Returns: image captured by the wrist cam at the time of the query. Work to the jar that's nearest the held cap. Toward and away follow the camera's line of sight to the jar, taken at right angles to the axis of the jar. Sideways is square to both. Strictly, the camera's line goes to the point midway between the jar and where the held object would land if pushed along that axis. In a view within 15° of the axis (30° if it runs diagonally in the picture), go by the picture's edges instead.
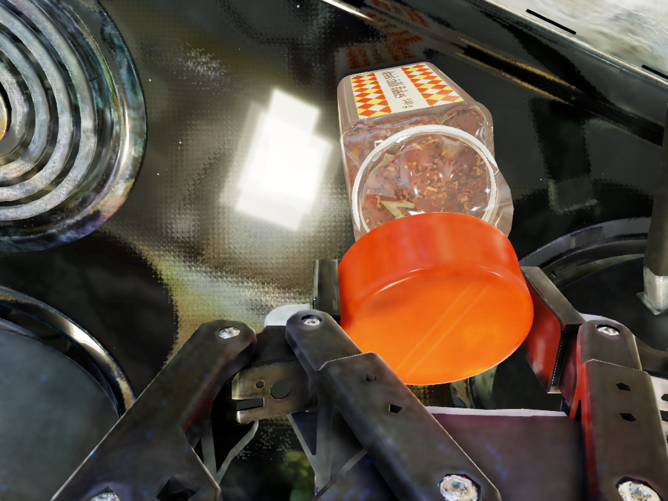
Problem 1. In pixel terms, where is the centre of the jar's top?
(436, 222)

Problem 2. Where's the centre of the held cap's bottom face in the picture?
(424, 279)

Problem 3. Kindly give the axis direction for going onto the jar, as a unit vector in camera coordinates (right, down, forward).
[-0.01, -0.46, 0.89]

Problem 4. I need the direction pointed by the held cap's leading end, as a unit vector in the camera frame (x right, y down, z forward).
[-0.03, -0.69, 0.73]

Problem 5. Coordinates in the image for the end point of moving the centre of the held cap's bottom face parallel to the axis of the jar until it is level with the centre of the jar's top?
(416, 255)

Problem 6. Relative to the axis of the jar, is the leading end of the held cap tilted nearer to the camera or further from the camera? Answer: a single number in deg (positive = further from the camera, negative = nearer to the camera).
-16

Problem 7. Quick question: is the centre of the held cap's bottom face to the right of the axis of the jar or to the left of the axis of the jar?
Left

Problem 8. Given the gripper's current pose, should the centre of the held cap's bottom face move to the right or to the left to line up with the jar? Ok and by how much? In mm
Right, 10 mm

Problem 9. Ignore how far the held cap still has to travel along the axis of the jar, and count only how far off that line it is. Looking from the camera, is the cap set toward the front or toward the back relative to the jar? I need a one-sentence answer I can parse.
It is set toward the back.

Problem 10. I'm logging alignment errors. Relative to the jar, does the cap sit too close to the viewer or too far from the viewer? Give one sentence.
It sits too far from the viewer.

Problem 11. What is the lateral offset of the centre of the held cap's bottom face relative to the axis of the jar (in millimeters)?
14 mm
